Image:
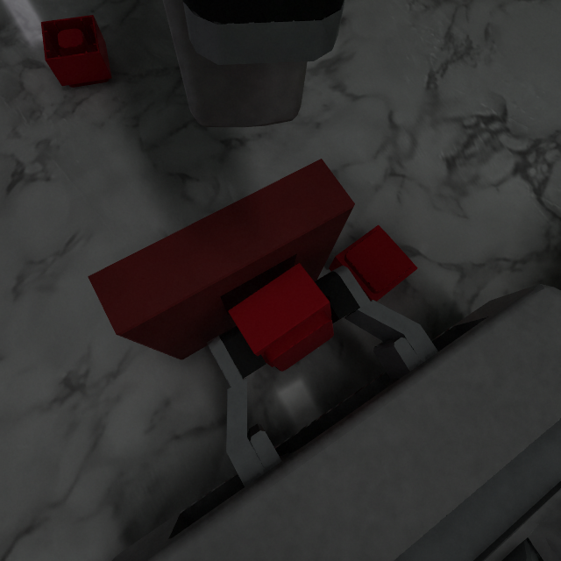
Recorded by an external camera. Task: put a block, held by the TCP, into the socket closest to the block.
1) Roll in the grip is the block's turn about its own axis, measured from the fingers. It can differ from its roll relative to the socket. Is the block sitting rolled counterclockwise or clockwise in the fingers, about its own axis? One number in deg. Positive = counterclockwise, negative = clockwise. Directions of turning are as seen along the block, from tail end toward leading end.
+11

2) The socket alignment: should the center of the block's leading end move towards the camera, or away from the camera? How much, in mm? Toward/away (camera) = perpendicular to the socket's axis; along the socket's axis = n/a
towards, 1 mm

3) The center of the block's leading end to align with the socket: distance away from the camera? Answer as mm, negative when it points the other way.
-1

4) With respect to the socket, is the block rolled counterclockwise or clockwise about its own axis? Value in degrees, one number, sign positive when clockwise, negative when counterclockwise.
-8

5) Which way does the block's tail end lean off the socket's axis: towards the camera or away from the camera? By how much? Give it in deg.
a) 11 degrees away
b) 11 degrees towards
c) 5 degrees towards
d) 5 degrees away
b

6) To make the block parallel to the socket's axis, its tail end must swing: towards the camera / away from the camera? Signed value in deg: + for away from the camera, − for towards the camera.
+11
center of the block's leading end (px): (272, 299)
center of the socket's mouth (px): (259, 286)
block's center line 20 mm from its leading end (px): (299, 339)
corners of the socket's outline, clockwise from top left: (220, 296), (297, 253), (290, 279), (228, 315)
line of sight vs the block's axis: 68 degrees
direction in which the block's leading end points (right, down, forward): [-0.54, -0.74, 0.40]
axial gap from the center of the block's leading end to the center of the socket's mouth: 7 mm
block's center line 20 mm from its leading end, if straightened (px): (298, 342)
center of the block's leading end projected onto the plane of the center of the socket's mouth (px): (263, 285)
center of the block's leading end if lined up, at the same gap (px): (268, 301)
